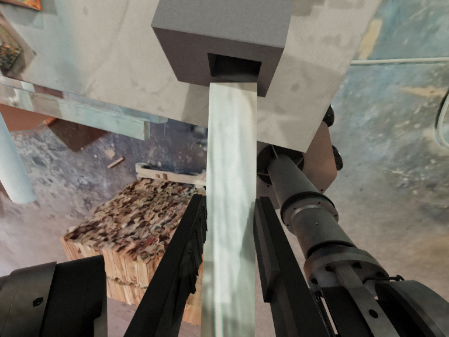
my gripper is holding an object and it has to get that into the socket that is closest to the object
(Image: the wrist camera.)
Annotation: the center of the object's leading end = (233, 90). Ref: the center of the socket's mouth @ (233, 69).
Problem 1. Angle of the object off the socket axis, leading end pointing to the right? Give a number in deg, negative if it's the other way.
-12
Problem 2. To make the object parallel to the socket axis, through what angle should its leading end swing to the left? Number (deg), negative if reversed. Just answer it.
-12
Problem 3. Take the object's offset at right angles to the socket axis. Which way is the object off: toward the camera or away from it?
Away from the camera, 16.0 mm.
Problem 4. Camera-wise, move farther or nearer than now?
Nearer
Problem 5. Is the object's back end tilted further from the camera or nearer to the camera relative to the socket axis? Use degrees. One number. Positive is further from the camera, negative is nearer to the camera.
2
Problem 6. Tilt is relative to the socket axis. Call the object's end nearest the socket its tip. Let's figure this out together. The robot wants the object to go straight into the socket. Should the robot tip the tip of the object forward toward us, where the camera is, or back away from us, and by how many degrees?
Back away from us, 2 degrees.
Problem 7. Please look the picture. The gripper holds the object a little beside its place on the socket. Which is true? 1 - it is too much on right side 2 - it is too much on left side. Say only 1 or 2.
1
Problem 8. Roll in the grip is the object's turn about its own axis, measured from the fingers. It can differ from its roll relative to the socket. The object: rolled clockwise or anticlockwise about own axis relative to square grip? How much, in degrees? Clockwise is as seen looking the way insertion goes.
Clockwise, 1°
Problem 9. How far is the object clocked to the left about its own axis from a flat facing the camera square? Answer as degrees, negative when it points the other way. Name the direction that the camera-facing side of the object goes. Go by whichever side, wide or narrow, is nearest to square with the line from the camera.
0
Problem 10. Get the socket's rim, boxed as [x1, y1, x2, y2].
[207, 52, 262, 84]
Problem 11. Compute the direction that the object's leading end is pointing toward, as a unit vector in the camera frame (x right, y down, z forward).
[0.03, -1.00, 0.07]
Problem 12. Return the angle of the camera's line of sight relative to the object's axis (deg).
56°
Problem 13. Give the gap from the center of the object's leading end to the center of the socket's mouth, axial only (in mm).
4.5 mm
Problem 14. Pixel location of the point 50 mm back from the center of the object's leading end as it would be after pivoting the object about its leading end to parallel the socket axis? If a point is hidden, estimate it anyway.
(219, 144)
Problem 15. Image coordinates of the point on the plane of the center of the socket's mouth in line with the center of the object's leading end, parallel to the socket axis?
(234, 85)
